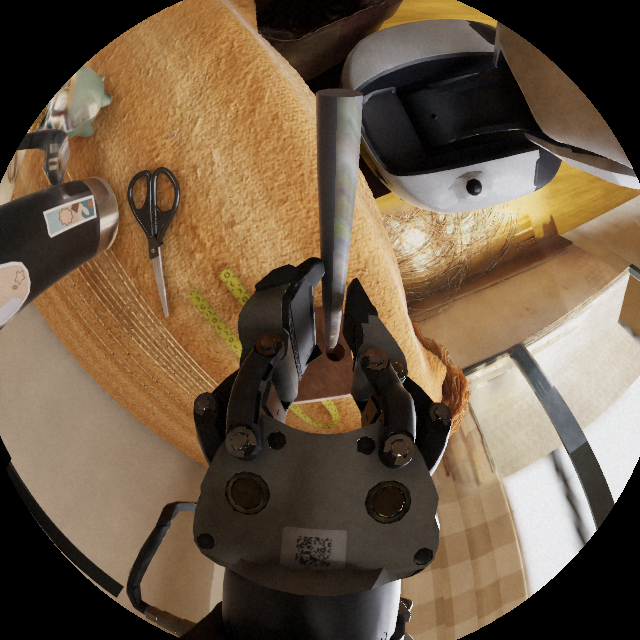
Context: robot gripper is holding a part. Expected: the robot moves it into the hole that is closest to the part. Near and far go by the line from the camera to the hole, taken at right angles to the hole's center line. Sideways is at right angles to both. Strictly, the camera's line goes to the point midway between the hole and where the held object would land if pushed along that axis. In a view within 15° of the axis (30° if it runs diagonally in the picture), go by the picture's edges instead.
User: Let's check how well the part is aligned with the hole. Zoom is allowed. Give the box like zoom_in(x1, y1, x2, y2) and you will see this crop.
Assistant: zoom_in(280, 290, 380, 390)
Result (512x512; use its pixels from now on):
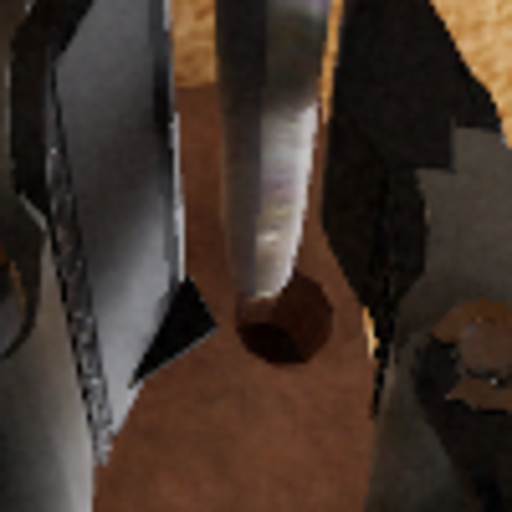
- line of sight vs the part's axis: 18°

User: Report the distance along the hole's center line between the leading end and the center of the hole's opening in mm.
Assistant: Can't tell exactly from this far: probably 0 to 17 mm. A closer look would settle it.
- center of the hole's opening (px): [283, 316]
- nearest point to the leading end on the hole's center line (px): [284, 314]
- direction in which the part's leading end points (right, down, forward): [0.03, 0.40, 0.92]
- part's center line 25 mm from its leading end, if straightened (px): [277, 218]
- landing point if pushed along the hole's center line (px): [259, 271]

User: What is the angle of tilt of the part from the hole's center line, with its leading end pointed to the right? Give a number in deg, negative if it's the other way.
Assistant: 5

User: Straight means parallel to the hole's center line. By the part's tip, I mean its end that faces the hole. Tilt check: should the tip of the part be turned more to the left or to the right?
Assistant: left

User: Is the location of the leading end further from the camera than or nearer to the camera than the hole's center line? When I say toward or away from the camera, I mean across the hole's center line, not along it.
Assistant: further

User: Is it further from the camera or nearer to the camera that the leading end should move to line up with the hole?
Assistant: nearer
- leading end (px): [260, 269]
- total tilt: 5°
